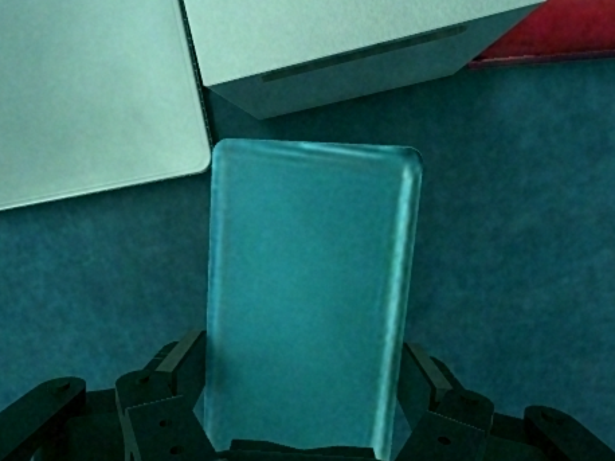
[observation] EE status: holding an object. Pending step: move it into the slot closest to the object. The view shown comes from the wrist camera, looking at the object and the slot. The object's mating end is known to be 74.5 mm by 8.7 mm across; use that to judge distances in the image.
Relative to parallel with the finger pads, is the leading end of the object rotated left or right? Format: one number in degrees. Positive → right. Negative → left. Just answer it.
-1
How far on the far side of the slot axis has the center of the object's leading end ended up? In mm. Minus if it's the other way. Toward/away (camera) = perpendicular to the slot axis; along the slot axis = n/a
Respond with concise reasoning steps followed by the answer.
Leading end at x=315, y=140, slot at x=358, y=55
Gap along the axis ≈ 26.9 mm
Pushed straight in, it lands at x=299, y=60
Its miss has a component of 10.1 px toward the camera
Scale that way ≈ 0.82 px/mm
Offset = 10.1 / 0.82 = 12.3 mm
=> -12.3
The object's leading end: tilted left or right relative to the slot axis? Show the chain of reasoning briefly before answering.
Leading end at x=315, y=140
50 mm back along its center line: x=310, y=280
If it were straight, that would be at x=342, y=277
The difference has a component of 31.2 px left
At about 2.7 px/mm, that's 31.2 / 2.7 = 11.6 mm
Its back end leans asin(11.6 / 50) = 13° that way, so its leading end points right
=> right
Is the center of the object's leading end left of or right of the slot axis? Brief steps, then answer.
Leading end at x=315, y=140, slot at x=358, y=55
Gap along the axis ≈ 26.9 mm
Pushed straight in, it lands at x=299, y=60
Its miss has a component of 58.9 px left
Scale that way ≈ 2.93 px/mm
Offset = 58.9 / 2.93 = 20.1 mm
=> left
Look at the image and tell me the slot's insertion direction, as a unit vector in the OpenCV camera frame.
[-0.20, -0.97, -0.15]
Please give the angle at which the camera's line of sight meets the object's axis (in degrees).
86 degrees
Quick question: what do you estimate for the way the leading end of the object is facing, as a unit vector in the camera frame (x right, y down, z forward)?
[0.03, -0.99, -0.17]
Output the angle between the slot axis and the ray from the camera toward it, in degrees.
76 degrees
